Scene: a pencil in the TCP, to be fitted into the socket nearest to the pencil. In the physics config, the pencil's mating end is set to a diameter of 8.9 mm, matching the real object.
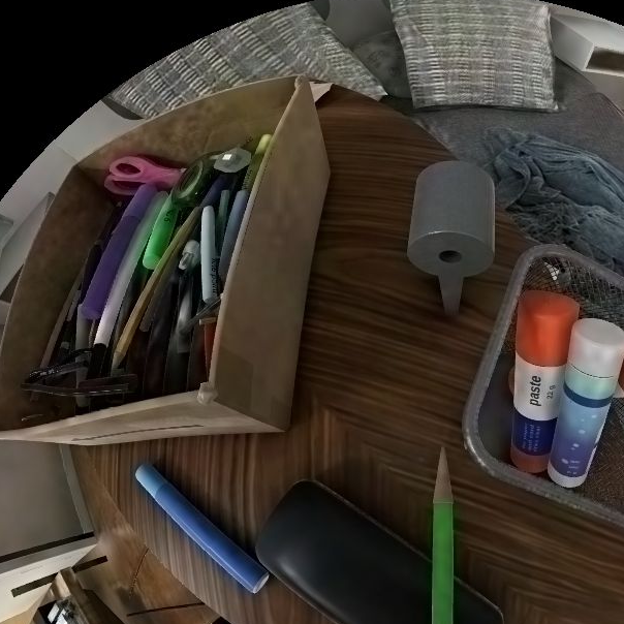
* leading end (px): (443, 446)
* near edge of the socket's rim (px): (450, 250)
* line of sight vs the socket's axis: 55 degrees
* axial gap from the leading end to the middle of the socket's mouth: 96 mm

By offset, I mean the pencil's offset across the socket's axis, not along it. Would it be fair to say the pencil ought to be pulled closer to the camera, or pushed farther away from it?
pulled

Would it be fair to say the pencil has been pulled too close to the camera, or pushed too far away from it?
pushed

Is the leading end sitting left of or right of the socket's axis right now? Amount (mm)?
right, 3 mm

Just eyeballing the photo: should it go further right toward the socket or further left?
It should go further left.
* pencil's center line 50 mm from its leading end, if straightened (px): (434, 558)

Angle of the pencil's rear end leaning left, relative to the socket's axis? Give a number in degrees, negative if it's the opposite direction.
-4

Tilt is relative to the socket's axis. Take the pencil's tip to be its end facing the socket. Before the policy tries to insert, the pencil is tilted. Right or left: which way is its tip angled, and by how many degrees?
Left, 4 degrees

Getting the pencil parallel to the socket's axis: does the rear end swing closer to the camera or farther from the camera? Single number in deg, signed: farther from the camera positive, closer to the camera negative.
7

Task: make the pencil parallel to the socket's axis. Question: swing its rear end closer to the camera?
no
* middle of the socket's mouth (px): (450, 256)
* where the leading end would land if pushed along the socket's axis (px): (455, 261)
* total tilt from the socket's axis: 8 degrees
